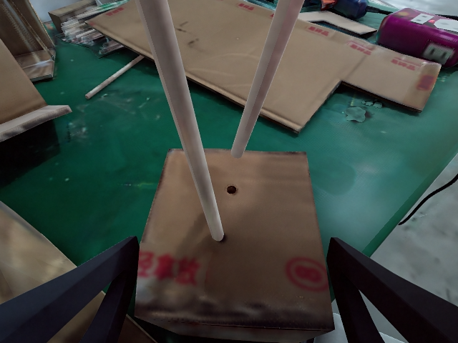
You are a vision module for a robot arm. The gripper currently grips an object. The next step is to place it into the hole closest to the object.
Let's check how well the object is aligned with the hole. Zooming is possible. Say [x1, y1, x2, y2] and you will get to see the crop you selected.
[170, 70, 350, 250]
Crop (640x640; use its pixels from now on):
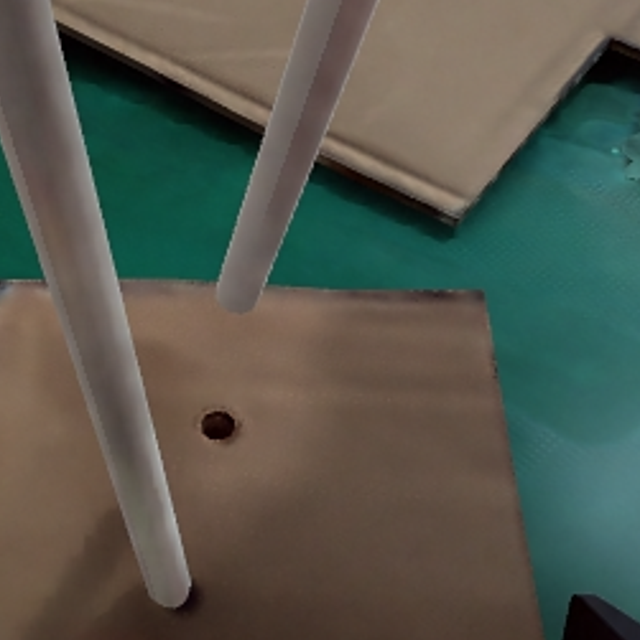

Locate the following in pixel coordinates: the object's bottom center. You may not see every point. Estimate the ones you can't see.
(235, 298)

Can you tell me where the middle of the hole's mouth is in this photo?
(217, 425)

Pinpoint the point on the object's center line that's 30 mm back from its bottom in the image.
(306, 100)

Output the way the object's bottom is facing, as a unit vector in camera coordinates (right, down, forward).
[-0.16, 0.46, 0.87]

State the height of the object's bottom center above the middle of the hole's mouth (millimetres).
23 mm

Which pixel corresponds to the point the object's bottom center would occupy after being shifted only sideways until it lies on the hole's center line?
(214, 303)

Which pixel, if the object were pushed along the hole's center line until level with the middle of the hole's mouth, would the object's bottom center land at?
(236, 421)

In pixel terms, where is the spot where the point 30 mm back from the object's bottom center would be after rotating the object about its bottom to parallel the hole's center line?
(234, 48)

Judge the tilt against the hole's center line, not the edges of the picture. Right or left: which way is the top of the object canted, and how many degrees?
Right, 11 degrees

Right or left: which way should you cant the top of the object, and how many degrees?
Left, 11 degrees

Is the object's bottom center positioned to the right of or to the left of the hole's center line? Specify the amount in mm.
right, 2 mm

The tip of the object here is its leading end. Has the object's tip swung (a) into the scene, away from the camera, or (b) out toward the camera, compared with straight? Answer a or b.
a

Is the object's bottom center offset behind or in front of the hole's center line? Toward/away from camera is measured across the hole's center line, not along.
behind
